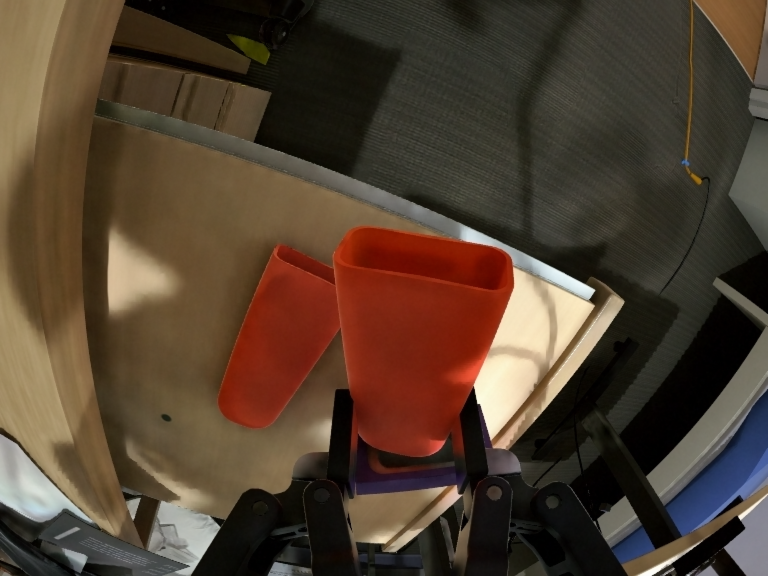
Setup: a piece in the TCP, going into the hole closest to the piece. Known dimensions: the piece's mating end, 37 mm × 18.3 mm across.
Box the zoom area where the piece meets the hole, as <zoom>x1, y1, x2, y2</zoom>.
<zoom>210, 280, 500, 570</zoom>
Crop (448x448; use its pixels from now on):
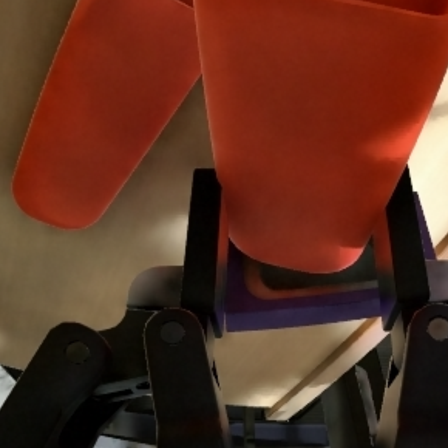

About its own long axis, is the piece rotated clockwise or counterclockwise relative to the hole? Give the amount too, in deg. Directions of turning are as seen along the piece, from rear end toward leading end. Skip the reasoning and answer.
19° clockwise

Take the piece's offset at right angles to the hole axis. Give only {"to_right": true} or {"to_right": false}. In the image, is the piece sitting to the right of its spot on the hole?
{"to_right": false}

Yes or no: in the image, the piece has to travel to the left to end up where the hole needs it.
No

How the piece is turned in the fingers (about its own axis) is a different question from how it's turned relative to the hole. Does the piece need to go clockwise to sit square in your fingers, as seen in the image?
No

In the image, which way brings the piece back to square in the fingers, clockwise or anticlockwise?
anticlockwise

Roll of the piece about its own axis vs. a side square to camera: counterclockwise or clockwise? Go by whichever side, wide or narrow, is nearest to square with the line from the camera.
Clockwise
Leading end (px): [293, 247]
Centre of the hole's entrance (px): [322, 255]
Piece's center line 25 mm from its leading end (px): [299, 207]
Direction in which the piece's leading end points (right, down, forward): [-0.03, 0.76, 0.65]
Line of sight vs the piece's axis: 26°
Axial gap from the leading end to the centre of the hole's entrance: 2.9 mm
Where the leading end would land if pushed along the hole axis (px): [292, 251]
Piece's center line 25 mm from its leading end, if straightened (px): [300, 208]
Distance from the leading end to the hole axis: 9.3 mm
